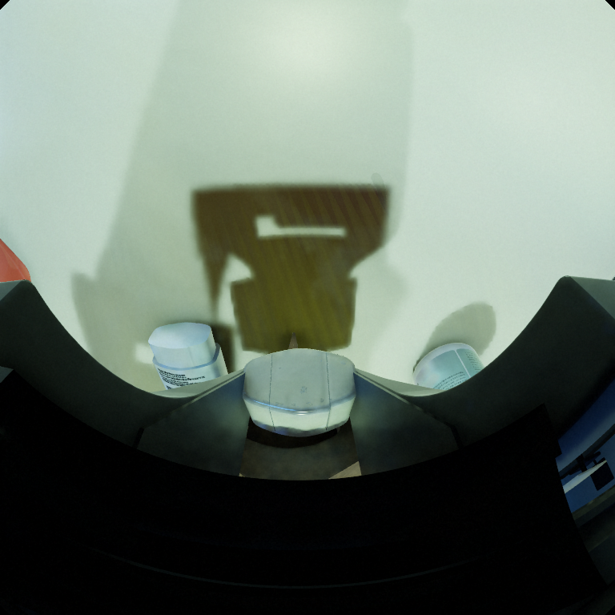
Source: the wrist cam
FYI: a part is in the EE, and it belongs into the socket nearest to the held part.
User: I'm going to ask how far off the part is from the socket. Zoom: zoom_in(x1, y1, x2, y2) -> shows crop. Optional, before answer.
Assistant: zoom_in(200, 270, 440, 510)
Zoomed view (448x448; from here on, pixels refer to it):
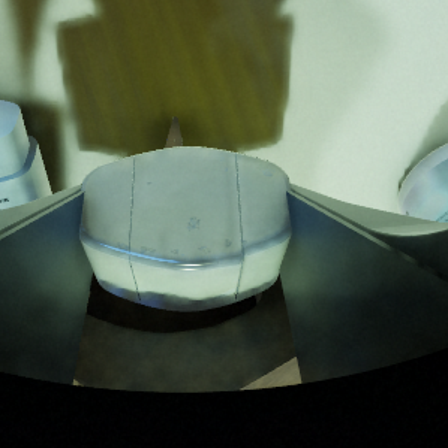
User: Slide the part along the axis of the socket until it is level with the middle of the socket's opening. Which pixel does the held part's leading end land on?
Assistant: (187, 265)
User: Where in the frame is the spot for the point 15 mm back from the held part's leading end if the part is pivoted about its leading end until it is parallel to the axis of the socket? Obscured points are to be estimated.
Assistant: (184, 214)
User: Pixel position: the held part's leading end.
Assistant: (187, 253)
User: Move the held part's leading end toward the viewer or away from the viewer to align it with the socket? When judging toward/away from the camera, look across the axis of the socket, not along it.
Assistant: Toward
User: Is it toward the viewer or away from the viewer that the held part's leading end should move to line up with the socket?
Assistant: Toward
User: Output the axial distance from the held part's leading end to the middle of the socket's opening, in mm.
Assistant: 5
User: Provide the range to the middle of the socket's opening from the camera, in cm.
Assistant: 14.0 cm
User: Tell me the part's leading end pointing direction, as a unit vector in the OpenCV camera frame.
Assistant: [0.00, 0.69, 0.73]
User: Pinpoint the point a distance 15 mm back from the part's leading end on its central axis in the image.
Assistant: (185, 226)
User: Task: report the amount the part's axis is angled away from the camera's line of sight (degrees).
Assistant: 24
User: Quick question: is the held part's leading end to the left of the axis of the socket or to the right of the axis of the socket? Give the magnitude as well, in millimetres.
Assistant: 5 mm right
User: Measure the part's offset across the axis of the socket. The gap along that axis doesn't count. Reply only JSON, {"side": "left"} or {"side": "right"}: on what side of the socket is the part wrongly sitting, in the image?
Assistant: {"side": "right"}
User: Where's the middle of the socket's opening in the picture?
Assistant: (167, 278)
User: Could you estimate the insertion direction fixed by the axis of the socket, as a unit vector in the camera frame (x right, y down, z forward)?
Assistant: [0.02, 0.83, 0.55]
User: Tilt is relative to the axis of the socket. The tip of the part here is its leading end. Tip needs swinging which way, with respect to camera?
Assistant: Toward the camera.
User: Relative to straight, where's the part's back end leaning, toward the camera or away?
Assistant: It's leaning toward the camera.
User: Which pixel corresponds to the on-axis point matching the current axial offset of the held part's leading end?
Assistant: (165, 266)
